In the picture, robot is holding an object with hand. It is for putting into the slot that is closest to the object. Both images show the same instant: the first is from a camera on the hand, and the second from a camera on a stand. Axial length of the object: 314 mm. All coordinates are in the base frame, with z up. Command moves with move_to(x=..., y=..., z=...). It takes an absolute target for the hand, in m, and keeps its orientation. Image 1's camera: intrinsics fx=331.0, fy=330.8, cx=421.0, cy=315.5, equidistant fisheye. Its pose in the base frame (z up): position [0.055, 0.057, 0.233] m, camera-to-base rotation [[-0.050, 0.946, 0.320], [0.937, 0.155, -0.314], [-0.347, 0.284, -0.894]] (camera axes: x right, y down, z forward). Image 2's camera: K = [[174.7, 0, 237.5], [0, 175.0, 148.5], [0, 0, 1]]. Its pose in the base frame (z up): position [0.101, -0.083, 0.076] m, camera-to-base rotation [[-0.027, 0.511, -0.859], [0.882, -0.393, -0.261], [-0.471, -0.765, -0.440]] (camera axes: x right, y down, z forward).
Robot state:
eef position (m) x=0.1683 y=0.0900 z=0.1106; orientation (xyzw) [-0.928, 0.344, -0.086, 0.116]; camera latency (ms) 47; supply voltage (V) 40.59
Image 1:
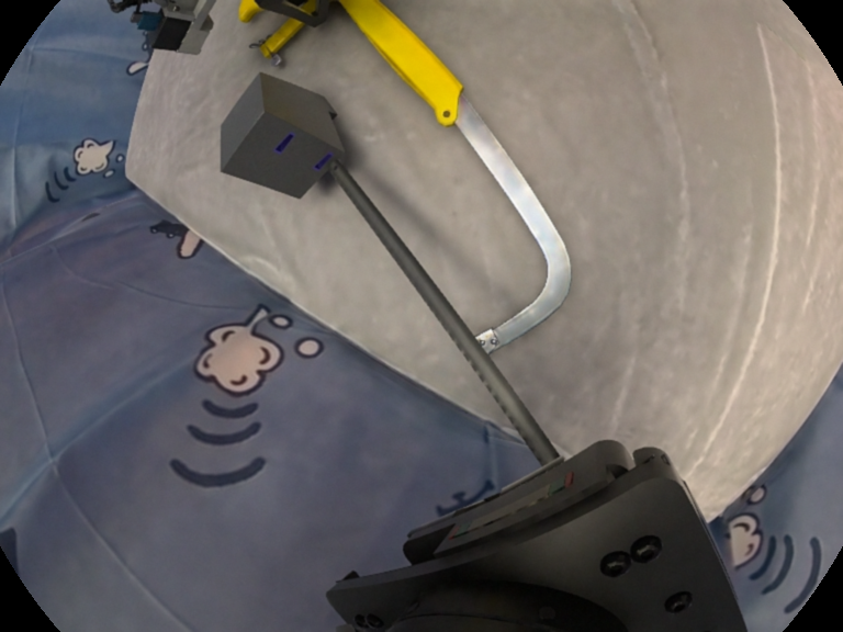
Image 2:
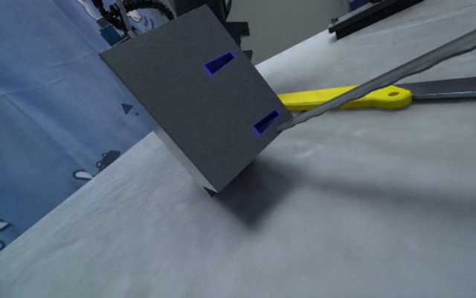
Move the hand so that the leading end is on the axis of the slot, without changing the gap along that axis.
move_to(x=0.1680, y=0.0869, z=0.1158)
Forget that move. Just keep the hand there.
move_to(x=0.1683, y=0.0900, z=0.1106)
